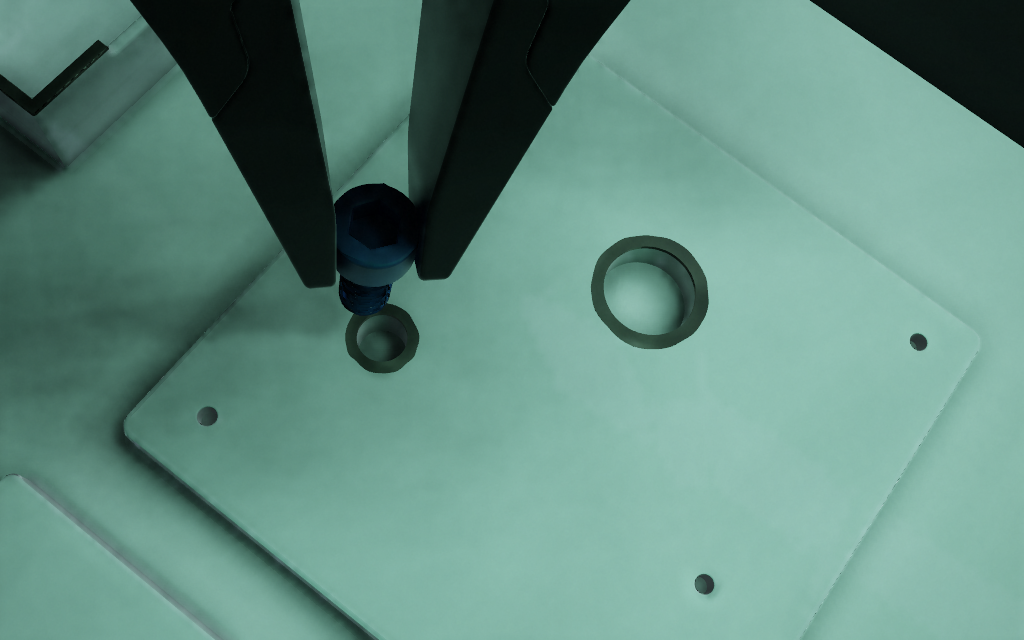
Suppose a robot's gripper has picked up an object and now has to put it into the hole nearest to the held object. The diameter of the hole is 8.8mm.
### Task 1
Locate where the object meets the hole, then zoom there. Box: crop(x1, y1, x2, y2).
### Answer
crop(240, 180, 470, 410)
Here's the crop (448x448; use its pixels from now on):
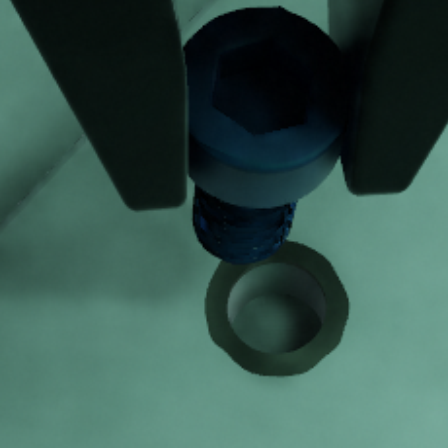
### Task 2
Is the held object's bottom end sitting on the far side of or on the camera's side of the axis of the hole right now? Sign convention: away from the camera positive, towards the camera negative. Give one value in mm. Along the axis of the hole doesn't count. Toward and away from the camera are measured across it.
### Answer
1.5
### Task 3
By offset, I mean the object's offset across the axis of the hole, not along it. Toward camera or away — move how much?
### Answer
1.5 mm toward the camera.
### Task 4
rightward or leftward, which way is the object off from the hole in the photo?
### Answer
leftward
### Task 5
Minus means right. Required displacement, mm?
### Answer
-2.7 mm
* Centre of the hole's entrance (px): (276, 306)
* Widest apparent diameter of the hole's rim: 99 px
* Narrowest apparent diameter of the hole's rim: 94 px
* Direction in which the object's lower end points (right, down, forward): [-0.18, 0.30, 0.93]
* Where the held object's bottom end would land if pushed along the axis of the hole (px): (245, 291)
